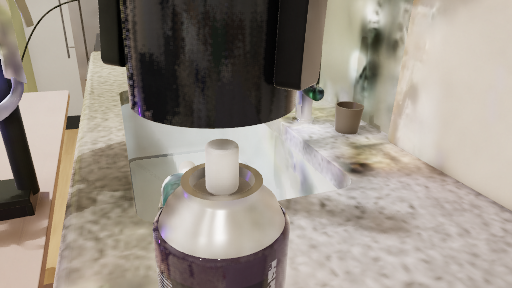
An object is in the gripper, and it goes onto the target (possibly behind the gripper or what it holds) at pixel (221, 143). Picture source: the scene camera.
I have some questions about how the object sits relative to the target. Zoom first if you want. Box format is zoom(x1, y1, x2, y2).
zoom(70, 0, 320, 250)
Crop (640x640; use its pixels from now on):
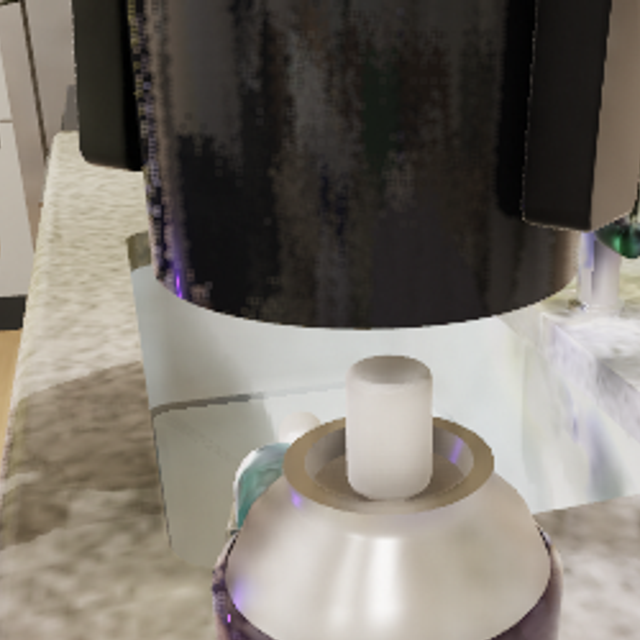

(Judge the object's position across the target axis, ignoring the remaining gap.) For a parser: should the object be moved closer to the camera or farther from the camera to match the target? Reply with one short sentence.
It should be moved farther from the camera.

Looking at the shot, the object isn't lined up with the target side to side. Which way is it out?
Left

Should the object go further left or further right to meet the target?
right

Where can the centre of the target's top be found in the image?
[388, 368]

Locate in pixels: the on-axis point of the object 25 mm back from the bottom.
[367, 45]

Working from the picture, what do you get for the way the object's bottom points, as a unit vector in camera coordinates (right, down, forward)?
[-0.03, 0.92, 0.40]

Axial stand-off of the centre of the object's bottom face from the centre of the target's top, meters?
0.0171 m

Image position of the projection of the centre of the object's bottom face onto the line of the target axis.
[387, 247]

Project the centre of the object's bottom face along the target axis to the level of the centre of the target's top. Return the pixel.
[372, 379]

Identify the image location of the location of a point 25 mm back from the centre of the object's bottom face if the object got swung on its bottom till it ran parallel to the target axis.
[367, 45]
